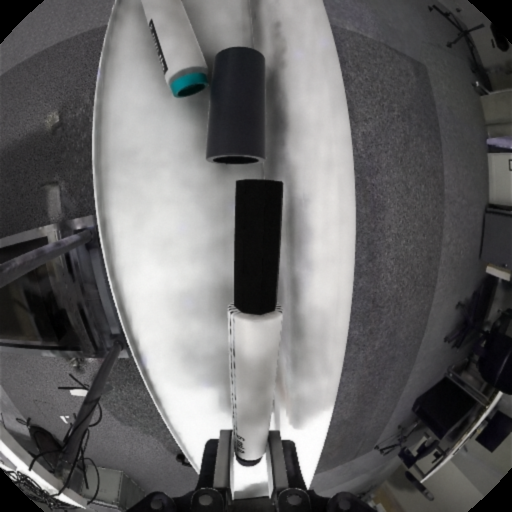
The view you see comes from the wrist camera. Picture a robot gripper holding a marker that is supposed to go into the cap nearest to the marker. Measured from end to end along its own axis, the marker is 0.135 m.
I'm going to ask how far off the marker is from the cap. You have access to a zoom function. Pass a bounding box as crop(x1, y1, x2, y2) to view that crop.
crop(190, 110, 440, 360)
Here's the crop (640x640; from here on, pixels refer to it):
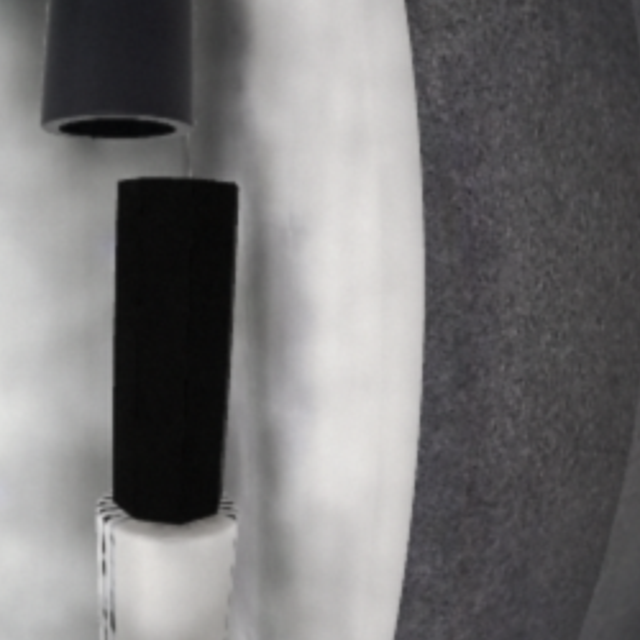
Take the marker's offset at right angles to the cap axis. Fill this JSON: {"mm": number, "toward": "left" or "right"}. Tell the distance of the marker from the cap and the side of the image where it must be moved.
{"mm": 8, "toward": "left"}
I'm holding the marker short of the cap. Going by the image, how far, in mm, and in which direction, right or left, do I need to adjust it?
8 mm, left
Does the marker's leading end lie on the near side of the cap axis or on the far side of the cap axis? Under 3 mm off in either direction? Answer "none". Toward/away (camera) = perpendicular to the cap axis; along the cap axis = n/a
Near side
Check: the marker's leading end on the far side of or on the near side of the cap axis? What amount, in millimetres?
Near side, 11 mm
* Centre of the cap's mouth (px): (117, 126)
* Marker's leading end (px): (179, 183)
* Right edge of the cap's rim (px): (177, 127)
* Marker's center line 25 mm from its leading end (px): (171, 400)
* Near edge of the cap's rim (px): (114, 115)
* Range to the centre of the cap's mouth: 7.8 cm
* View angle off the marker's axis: 85 degrees
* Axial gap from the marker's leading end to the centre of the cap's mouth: 8 mm
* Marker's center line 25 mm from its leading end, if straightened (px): (174, 400)
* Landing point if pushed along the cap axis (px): (181, 110)
